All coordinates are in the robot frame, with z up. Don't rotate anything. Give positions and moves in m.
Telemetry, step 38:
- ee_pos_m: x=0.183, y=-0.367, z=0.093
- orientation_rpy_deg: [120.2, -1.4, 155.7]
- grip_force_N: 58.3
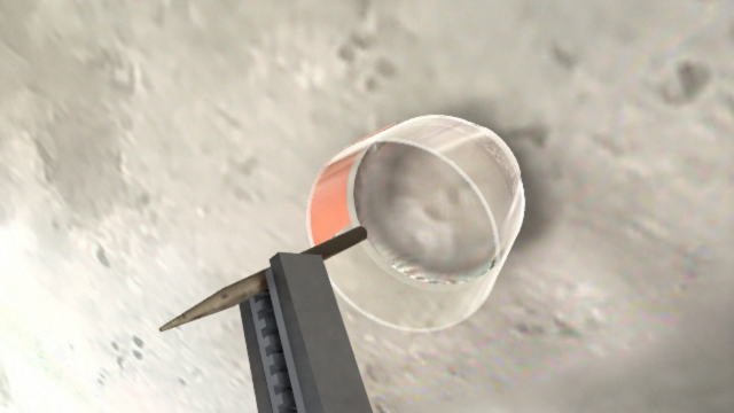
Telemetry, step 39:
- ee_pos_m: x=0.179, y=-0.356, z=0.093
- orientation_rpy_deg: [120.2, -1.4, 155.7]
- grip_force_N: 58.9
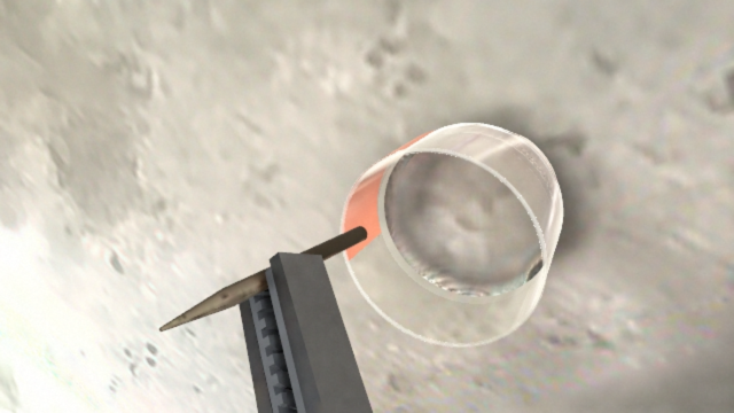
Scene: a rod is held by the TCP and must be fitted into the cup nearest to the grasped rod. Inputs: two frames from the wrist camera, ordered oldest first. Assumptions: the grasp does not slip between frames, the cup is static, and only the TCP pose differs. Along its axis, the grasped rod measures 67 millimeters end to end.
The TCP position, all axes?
x=0.179, y=-0.356, z=0.093
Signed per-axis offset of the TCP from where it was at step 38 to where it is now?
x=-0.004, y=0.011, z=0.000
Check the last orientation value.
[120.2, -1.4, 155.7]
